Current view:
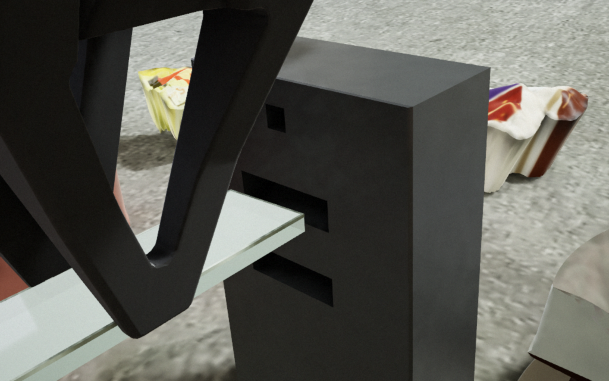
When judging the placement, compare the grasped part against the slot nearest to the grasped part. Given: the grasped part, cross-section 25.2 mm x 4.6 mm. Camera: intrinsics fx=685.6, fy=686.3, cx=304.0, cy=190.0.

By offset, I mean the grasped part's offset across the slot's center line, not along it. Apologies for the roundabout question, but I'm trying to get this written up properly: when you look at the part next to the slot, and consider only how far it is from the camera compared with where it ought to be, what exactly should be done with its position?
Move it closer to the camera

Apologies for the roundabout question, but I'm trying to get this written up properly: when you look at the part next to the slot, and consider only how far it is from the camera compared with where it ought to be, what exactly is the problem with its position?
It's too far from the camera

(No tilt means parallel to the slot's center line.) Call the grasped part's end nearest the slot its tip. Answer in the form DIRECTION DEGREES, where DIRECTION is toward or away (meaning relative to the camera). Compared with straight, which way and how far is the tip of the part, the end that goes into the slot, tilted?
away 3

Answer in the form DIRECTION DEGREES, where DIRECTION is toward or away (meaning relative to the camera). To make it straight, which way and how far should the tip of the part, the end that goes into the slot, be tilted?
toward 3

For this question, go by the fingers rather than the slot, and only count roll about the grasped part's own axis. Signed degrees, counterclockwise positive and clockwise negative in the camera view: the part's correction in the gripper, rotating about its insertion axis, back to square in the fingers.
-2°

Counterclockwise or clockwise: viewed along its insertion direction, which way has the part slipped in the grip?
It has slipped counterclockwise in the grip.

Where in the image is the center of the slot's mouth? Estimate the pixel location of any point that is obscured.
[283, 200]

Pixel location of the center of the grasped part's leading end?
[266, 209]

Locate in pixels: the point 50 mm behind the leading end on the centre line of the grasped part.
[93, 302]

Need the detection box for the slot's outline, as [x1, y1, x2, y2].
[241, 170, 329, 233]

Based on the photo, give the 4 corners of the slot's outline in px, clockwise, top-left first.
[241, 170], [327, 201], [329, 233], [244, 199]

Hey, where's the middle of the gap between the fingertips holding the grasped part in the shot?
[112, 301]

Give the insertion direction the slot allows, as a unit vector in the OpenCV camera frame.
[0.68, -0.37, 0.63]

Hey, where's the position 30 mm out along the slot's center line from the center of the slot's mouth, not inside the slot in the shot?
[186, 253]

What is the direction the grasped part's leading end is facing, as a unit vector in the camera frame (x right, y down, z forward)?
[0.65, -0.35, 0.67]

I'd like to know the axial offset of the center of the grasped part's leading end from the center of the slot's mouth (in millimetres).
2 mm

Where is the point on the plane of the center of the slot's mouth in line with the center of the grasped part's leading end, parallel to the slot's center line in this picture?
[271, 206]
